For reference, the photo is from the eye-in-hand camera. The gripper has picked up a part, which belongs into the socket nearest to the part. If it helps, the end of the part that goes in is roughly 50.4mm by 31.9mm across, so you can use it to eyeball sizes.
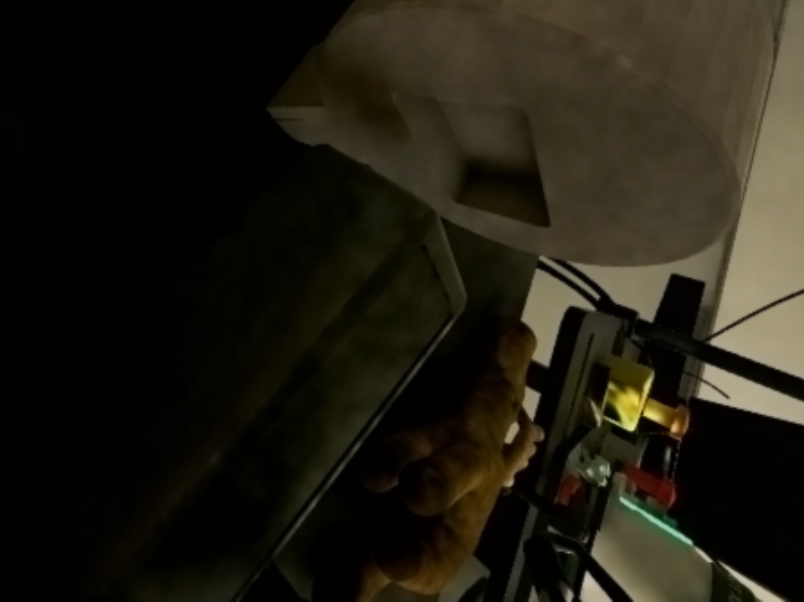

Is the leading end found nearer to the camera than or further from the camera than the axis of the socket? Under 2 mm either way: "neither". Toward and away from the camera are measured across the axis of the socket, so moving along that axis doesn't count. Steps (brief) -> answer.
Leading end at (406, 225), socket at (478, 167)
Gap along the axis ≈ 23.5 mm
Pushed straight in, it lands at (449, 146)
Its miss has a component of 5.5 px nearer to the camera
Scale that way ≈ 1.85 px/mm
Offset = 5.5 / 1.85 = 3.0 mm
Answer: Nearer
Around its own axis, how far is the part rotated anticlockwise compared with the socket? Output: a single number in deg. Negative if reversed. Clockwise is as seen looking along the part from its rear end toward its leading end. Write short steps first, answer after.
Across its leading end, its midline runs from (362, 197) to (460, 260)
Matched to the socket, that would run from (364, 200) to (458, 257)
So it's rolled about 6° clockwise
Answer: -6
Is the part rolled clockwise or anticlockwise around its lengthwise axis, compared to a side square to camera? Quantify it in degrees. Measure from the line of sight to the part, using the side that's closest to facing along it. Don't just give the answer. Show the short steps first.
Across its leading end, its midline runs from (362, 197) to (460, 260)
Square to the camera, that would run from (357, 183) to (458, 270)
So it's rolled about 30° anticlockwise
Answer: 30° anticlockwise
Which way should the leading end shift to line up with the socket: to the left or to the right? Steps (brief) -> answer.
Leading end at (406, 225), socket at (478, 167)
Gap along the axis ≈ 23.5 mm
Pushed straight in, it lands at (449, 146)
Its miss has a component of 35.0 px to the left
Scale that way ≈ 4.03 px/mm
Offset = 35.0 / 4.03 = 8.7 mm
Answer: Right
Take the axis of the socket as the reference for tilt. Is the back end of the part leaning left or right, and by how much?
Left, 11°
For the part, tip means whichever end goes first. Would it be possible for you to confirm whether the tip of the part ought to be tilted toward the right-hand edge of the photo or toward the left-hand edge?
It ought to be tilted toward the left-hand edge.
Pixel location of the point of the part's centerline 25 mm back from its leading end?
(333, 311)
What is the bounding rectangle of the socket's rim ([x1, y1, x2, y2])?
[387, 92, 556, 231]
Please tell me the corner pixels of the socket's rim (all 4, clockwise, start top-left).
(387, 92), (524, 105), (556, 231), (451, 201)
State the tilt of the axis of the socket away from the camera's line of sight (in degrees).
63
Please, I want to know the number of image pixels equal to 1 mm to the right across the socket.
4.0
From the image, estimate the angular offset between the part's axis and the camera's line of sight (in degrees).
76
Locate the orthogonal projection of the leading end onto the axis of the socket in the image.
(437, 246)
